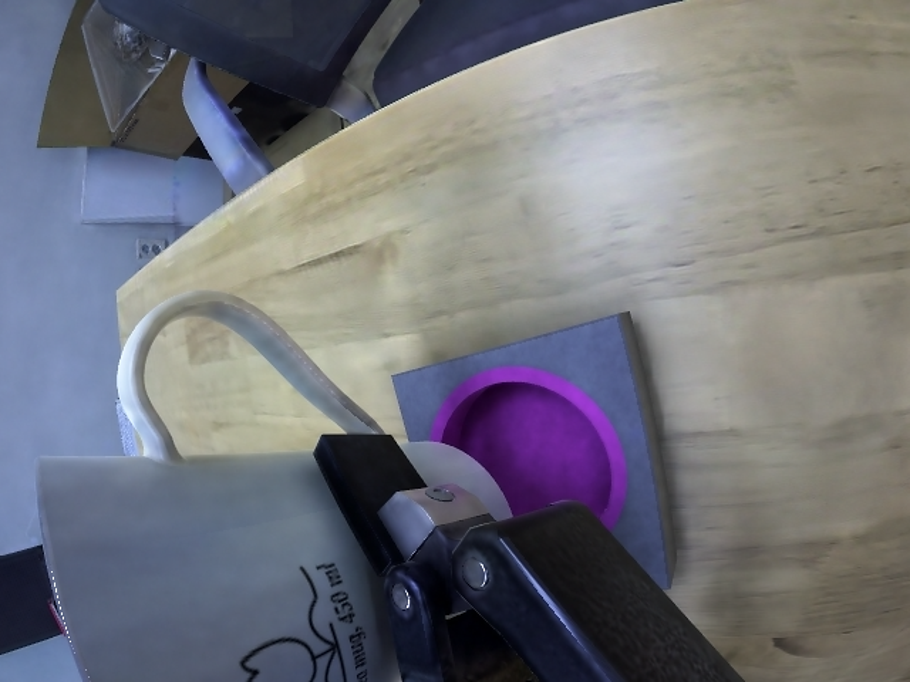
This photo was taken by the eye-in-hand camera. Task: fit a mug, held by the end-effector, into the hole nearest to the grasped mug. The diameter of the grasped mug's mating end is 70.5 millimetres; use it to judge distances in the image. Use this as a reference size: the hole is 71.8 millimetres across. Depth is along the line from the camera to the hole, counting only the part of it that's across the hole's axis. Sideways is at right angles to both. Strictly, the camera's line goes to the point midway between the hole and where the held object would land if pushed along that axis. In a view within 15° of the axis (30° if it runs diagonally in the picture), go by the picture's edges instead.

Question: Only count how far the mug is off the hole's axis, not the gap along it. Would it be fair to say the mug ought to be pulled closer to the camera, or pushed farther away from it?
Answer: pulled
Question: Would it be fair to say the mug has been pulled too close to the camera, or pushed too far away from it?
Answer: pushed
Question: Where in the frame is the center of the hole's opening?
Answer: (518, 474)
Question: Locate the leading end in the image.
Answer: (439, 528)
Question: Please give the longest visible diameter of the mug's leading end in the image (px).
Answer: 175 px
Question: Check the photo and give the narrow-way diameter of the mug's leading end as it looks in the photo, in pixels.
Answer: 131 px
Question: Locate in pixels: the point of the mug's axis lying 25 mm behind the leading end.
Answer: (393, 548)
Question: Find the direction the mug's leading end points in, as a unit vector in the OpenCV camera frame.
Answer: [0.59, 0.04, 0.80]
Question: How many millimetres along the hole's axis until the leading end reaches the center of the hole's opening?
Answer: 22.3 mm
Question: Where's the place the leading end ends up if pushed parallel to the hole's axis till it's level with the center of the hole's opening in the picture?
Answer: (469, 505)
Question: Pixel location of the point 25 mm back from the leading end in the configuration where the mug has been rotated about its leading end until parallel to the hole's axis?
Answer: (398, 558)
